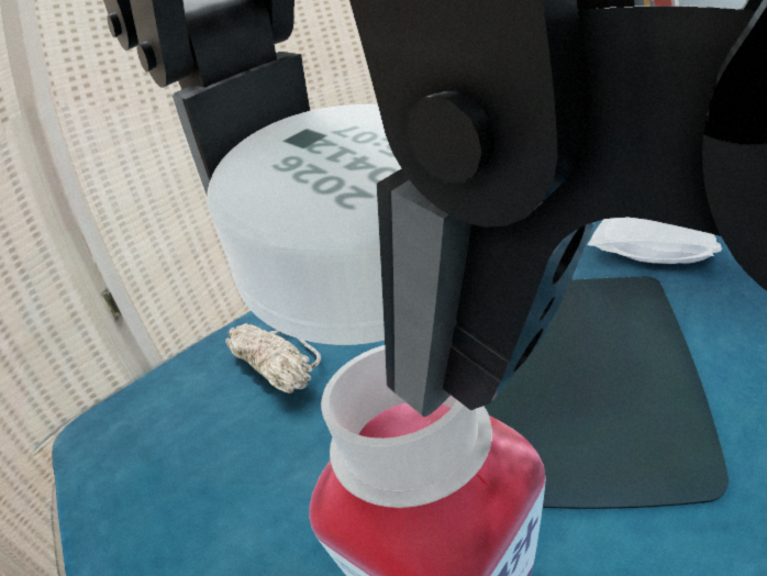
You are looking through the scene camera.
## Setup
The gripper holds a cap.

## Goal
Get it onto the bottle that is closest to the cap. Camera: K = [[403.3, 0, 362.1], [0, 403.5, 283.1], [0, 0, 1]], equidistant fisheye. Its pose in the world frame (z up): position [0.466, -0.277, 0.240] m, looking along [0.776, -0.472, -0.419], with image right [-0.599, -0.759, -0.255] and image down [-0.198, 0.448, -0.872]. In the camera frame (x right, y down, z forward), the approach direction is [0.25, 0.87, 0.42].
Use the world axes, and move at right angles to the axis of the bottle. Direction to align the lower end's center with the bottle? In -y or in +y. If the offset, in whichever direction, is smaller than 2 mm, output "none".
-y
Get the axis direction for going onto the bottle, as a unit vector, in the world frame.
[0.00, 0.00, -1.00]
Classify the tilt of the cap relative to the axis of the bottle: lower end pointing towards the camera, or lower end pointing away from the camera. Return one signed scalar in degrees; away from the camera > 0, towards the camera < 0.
22.9
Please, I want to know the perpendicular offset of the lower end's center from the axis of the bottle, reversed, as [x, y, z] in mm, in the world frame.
[4.3, -2.8, 0.0]
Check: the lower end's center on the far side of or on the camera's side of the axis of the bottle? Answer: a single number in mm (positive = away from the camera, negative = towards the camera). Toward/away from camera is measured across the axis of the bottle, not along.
-5.1
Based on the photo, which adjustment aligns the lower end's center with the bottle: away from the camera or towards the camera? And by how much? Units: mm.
away, 5.1 mm
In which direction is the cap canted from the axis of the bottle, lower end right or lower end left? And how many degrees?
left, 7.0°
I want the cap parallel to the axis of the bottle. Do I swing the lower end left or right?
right
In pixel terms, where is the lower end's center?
(352, 244)
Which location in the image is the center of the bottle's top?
(394, 386)
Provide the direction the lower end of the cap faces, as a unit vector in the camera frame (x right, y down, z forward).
[0.07, 0.68, 0.73]
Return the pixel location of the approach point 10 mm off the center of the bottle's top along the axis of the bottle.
(384, 350)
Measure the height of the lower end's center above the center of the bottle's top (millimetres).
35.5 mm
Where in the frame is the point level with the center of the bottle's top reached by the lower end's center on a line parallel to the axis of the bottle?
(398, 401)
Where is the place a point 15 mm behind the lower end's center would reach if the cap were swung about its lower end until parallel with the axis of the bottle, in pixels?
(327, 157)
